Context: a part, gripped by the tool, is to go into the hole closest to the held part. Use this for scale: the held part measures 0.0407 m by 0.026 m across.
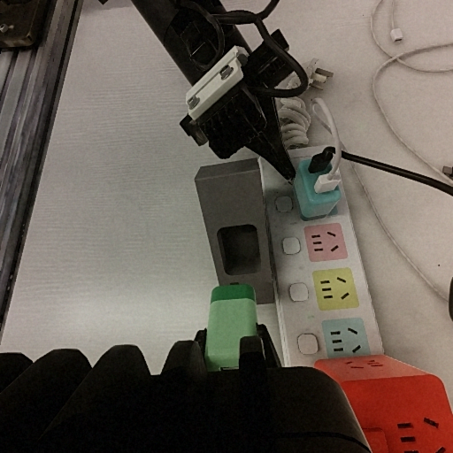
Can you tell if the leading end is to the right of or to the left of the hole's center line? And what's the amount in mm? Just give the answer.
3 mm left
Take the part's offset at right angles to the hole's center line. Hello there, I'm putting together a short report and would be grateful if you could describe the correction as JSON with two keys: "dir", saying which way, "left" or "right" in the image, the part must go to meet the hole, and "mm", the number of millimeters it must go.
{"dir": "right", "mm": 3}
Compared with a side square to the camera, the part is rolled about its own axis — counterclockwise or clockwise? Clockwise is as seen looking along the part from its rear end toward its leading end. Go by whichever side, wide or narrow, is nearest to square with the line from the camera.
Counterclockwise
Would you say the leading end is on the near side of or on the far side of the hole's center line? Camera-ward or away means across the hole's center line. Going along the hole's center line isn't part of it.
Far side
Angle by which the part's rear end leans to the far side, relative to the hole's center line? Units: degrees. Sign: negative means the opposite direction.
0
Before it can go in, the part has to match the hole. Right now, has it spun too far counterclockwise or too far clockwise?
clockwise
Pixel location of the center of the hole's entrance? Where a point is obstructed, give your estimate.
(240, 251)
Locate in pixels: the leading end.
(235, 290)
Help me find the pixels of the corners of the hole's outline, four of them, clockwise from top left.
(215, 228), (256, 223), (262, 272), (225, 276)
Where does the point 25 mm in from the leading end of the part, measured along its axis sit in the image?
(235, 319)
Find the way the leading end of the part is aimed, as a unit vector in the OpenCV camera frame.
[0.03, -0.48, 0.88]
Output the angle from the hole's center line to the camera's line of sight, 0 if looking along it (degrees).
34
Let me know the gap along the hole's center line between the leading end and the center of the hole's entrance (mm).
29
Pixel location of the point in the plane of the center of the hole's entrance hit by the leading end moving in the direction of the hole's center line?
(235, 264)
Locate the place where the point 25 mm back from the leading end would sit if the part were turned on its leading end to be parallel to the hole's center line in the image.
(235, 319)
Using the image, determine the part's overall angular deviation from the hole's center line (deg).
1
